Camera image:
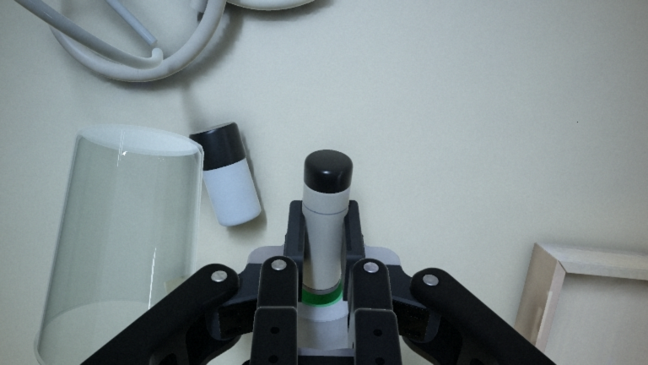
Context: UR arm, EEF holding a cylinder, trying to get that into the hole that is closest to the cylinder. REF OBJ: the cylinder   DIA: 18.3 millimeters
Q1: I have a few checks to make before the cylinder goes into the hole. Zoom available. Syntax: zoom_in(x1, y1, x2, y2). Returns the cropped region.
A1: zoom_in(180, 155, 390, 365)
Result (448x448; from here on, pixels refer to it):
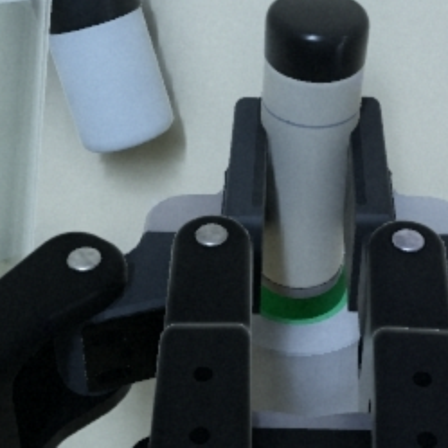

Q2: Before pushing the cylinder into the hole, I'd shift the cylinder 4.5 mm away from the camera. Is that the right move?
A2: Yes. It's already straight, so go ahead.

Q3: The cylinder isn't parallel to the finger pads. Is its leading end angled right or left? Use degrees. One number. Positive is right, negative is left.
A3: -1
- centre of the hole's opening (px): (295, 281)
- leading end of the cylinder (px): (297, 266)
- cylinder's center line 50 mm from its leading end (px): (314, 60)
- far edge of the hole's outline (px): (297, 247)
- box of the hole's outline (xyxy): [244, 247, 345, 319]
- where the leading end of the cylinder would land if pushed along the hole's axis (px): (295, 297)
